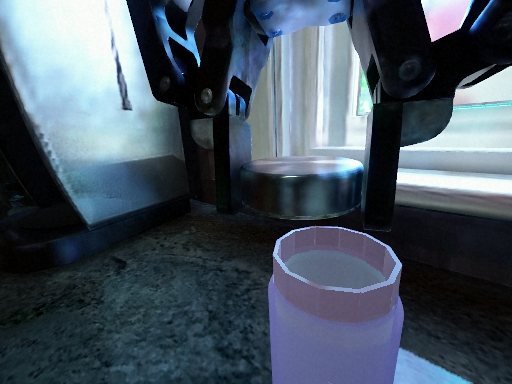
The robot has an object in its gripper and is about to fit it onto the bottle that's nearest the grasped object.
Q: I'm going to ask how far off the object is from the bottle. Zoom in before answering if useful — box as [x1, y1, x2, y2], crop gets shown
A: [170, 114, 440, 384]
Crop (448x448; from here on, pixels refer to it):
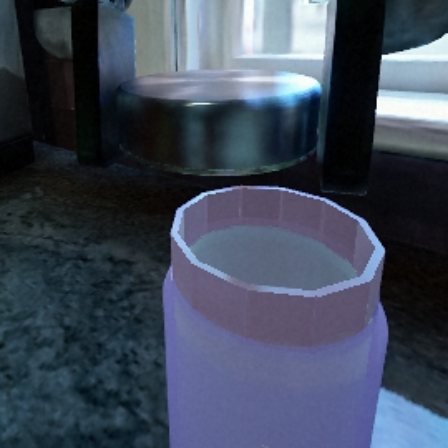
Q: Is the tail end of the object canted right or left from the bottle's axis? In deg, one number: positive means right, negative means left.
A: +0.3
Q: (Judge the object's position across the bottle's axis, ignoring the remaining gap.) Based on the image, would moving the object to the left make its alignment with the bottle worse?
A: Yes
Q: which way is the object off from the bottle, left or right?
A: left
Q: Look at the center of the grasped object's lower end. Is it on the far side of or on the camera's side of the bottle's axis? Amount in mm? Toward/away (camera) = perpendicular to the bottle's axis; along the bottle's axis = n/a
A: 16.2 mm to the far side
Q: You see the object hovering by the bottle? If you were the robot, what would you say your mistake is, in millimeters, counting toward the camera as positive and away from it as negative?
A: -16.2 mm
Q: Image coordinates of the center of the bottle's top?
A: (268, 226)
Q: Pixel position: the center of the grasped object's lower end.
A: (213, 139)
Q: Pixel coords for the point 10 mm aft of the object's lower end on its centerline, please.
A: (213, 97)
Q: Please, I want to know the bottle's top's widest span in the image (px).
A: 213
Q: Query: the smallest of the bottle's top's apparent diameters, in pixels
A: 106
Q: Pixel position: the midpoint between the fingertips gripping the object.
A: (210, 178)
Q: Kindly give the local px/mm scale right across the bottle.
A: 5.3
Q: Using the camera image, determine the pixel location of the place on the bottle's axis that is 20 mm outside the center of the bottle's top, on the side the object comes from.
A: (272, 129)
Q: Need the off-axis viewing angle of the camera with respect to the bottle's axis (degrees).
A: 59.7
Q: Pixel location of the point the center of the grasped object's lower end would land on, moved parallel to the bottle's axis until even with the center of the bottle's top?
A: (213, 188)
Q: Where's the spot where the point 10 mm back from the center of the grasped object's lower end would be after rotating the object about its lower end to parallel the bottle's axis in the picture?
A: (212, 97)
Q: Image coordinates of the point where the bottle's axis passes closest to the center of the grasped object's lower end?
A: (271, 166)
